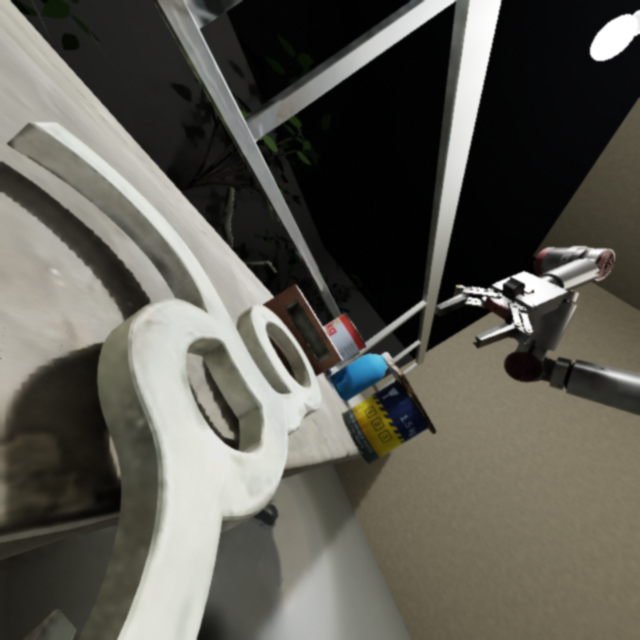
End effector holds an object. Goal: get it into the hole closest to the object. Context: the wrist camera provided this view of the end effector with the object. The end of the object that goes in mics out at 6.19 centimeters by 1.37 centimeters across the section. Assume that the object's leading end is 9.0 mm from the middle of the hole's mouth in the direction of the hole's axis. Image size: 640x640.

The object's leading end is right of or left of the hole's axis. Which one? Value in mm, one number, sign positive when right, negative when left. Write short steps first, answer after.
Leading end at (292, 346), hole at (307, 330)
Gap along the axis ≈ 9.0 mm
Pushed straight in, it lands at (294, 346)
Its miss has a component of 12.3 px left
Scale that way ≈ 0.93 px/mm
Offset = 12.3 / 0.93 = 13.2 mm
Answer: -13.2
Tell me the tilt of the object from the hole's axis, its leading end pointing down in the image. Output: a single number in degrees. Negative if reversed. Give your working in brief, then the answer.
Leading end at (292, 346)
50 mm back along its center line: (279, 356)
If it were straight, that would be at (278, 344)
The difference has a component of 11.2 px down in the image
At about 1.24 px/mm, that's 11.2 / 1.24 = 9.0 mm
Its back end leans asin(9.0 / 50) = 10° that way, so its leading end points up in the image
Answer: -10
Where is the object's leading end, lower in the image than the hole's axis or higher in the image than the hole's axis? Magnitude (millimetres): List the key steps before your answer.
Leading end at (292, 346), hole at (307, 330)
Gap along the axis ≈ 9.0 mm
Pushed straight in, it lands at (294, 346)
Its miss has a component of 15.8 px down in the image
Scale that way ≈ 0.95 px/mm
Offset = 15.8 / 0.95 = 16.6 mm
Answer: 16.6 mm lower
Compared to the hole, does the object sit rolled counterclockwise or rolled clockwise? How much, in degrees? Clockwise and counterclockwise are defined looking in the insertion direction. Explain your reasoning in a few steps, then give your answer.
Across its leading end, its midline runs from (286, 337) to (298, 355)
Matched to the hole, that would run from (286, 336) to (298, 355)
So it's rolled about 1° counterclockwise
Answer: 1° counterclockwise
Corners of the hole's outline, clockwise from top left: (286, 309), (298, 302), (328, 352), (316, 359)
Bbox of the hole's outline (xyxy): [286, 302, 328, 359]
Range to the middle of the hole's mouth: 25.3 cm
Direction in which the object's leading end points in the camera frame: [0.11, -0.05, 0.99]
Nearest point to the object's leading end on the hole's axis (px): (305, 329)
